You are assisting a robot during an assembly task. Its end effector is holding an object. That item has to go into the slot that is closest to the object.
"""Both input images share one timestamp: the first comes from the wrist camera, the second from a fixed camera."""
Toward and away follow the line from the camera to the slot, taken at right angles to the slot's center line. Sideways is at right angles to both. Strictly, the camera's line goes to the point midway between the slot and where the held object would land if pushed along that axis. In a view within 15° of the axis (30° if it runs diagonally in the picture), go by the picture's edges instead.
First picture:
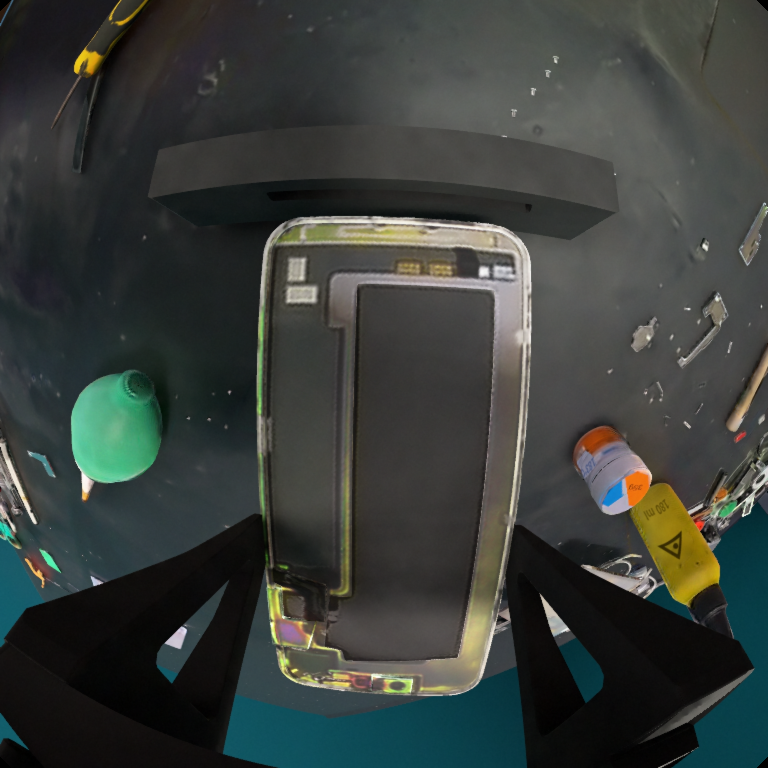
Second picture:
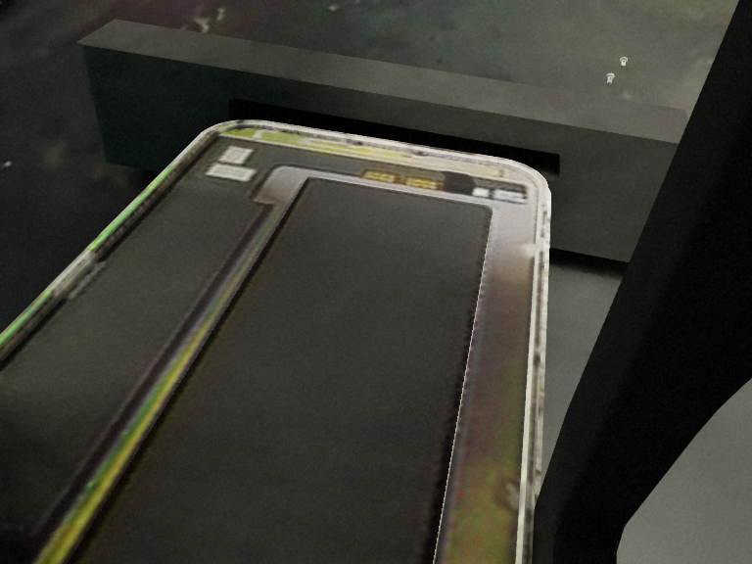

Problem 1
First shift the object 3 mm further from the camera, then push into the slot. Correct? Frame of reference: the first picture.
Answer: Yes. It's already straight, so go ahead.
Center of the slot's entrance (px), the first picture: [400, 195]
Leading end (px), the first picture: [400, 215]
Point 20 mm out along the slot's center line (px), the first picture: [398, 258]
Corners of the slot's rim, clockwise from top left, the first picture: [265, 192], [536, 205], [528, 213], [272, 201]
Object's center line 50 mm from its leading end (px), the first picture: [391, 393]
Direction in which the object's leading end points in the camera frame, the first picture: [0.05, -1.00, -0.06]
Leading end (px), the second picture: [382, 142]
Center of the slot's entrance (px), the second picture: [389, 138]
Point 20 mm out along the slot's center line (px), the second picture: [368, 180]
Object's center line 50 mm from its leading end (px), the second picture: [314, 270]
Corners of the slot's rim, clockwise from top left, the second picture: [228, 97], [564, 155], [557, 182], [230, 124]
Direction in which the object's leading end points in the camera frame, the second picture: [0.24, -0.59, 0.77]
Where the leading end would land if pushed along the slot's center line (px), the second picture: [390, 127]
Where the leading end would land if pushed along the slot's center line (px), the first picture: [401, 191]
